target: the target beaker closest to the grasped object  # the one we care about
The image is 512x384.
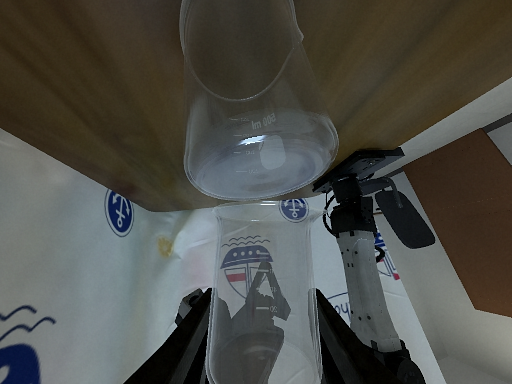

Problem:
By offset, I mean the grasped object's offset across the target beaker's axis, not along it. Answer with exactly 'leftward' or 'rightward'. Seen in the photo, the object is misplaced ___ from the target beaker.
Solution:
leftward
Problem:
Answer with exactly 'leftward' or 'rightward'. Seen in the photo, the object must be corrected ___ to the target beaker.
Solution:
rightward
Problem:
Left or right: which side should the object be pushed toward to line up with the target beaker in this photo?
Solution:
right
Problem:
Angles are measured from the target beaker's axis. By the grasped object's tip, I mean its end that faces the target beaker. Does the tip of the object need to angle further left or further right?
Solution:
Further left
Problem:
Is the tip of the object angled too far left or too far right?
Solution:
Too far right
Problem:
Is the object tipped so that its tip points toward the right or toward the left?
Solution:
Its tip points toward the right.
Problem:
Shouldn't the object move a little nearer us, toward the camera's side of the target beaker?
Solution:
Yes
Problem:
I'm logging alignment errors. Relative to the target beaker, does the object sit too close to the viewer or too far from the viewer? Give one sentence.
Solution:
It sits too far from the viewer.
